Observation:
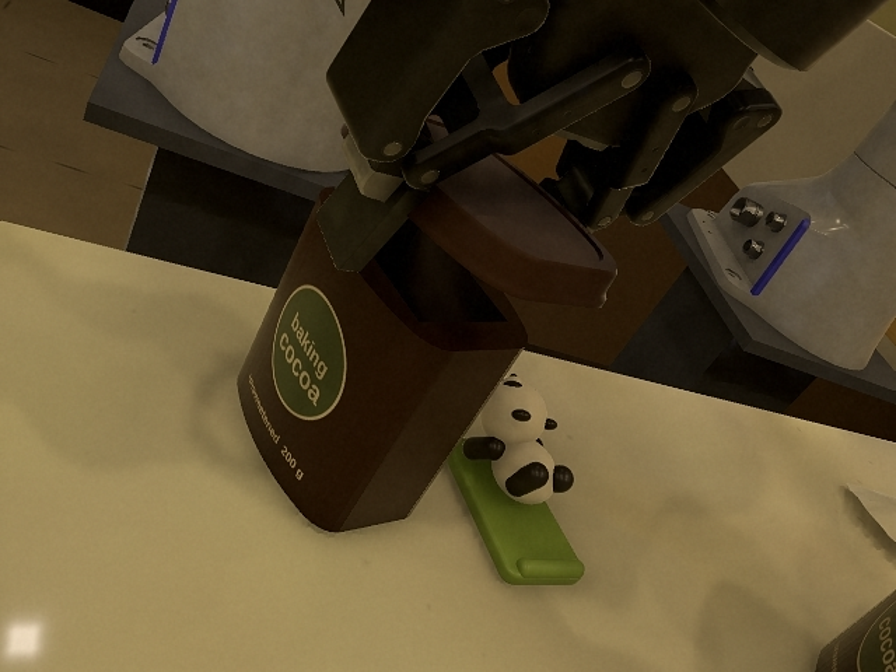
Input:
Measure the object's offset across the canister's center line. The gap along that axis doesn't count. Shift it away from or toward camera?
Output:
Away

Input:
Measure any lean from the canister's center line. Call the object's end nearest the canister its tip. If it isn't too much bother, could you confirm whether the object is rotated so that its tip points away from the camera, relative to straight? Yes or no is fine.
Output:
No

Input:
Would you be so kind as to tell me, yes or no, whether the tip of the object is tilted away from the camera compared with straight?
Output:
No

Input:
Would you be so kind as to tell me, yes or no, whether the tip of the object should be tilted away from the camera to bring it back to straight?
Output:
Yes
